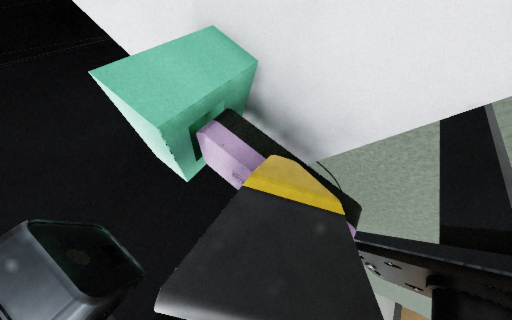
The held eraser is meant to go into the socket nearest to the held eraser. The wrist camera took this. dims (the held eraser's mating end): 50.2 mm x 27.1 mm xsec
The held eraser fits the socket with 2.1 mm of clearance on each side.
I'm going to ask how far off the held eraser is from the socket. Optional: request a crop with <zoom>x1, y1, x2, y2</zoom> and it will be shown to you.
<zoom>140, 70, 270, 200</zoom>
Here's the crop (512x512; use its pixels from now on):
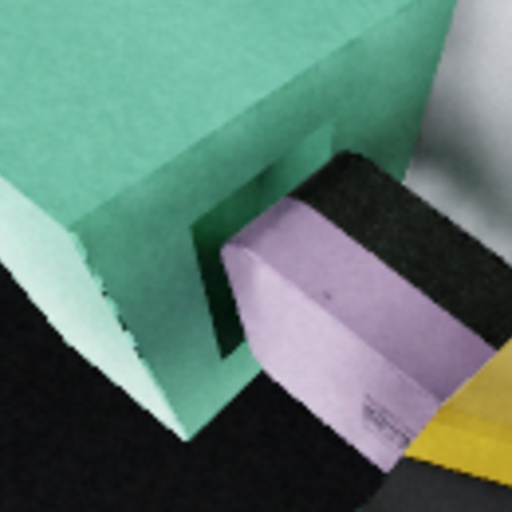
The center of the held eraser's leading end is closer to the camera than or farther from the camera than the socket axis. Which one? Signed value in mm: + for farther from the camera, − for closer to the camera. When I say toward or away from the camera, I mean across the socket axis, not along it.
0.0
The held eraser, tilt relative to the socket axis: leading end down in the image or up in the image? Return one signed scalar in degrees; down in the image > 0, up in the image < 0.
1
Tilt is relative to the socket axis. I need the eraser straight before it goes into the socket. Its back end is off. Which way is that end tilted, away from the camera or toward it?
Toward the camera.
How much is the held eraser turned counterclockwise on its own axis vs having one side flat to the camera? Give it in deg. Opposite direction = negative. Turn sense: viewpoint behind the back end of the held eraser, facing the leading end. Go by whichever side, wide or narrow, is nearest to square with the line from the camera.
-24
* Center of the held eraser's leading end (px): (284, 259)
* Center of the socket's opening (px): (269, 257)
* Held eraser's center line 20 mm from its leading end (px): (361, 320)
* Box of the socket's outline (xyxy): [188, 116, 334, 362]
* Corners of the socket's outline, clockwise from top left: (188, 224), (334, 116), (316, 276), (221, 362)
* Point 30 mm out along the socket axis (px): (387, 353)
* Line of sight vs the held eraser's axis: 64 degrees
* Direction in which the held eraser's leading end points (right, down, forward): [-0.78, -0.61, 0.14]
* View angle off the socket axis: 69 degrees
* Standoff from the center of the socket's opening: 2.4 mm
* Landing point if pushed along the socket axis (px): (275, 251)
